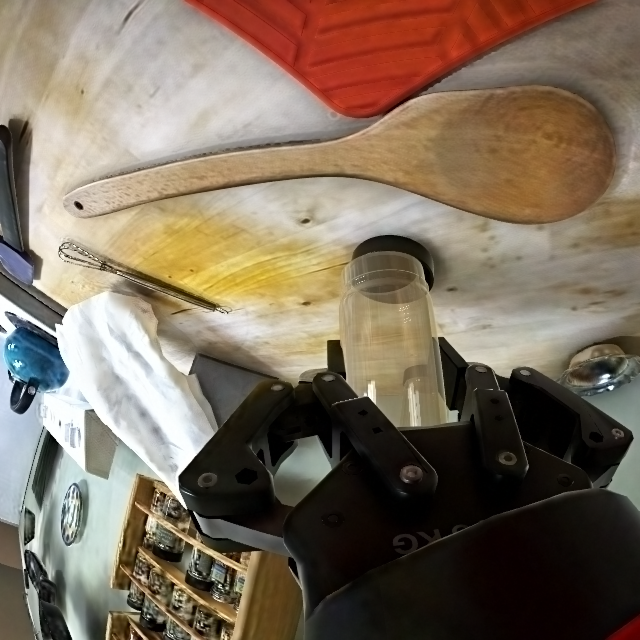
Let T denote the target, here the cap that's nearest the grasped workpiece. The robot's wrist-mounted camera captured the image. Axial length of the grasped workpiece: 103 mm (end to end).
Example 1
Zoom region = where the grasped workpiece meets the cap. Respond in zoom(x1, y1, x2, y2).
zoom(190, 140, 520, 470)
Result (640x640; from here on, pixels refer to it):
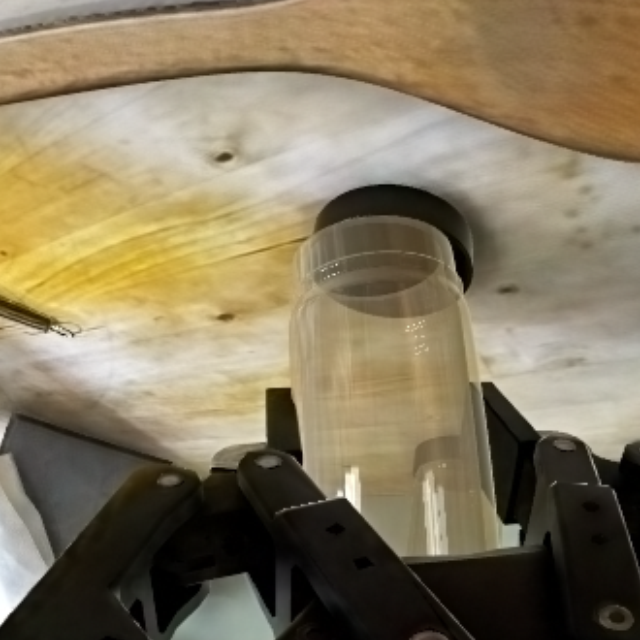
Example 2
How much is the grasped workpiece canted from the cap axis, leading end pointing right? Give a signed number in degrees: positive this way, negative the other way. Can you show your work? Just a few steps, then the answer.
Leading end at [372, 262]
50 mm back along its center line: [389, 438]
If it were straight, that would be at [352, 428]
The difference has a component of 38.7 px right
At about 4.14 px/mm, that's 38.7 / 4.14 = 9.3 mm
Its rear end leans asin(9.3 / 50) = 11° that way, so its leading end points left
Final answer: -11
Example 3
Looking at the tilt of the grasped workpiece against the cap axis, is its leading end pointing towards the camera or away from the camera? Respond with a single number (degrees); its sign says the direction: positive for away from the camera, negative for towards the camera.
-7
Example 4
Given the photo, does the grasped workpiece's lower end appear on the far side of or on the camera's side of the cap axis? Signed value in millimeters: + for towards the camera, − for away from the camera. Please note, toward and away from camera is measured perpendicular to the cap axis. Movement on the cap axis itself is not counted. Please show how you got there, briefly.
Leading end at [372, 262], cap at [390, 271]
Gap along the axis ≈ 6.1 mm
Pushed straight in, it lands at [374, 245]
Its miss has a component of 23.9 px towards the camera
Scale that way ≈ 2.17 px/mm
Offset = 23.9 / 2.17 = 11.0 mm
Final answer: +11.0
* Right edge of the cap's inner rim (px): [468, 280]
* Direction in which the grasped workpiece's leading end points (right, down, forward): [-0.01, -0.91, 0.41]
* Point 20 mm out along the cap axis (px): [384, 328]
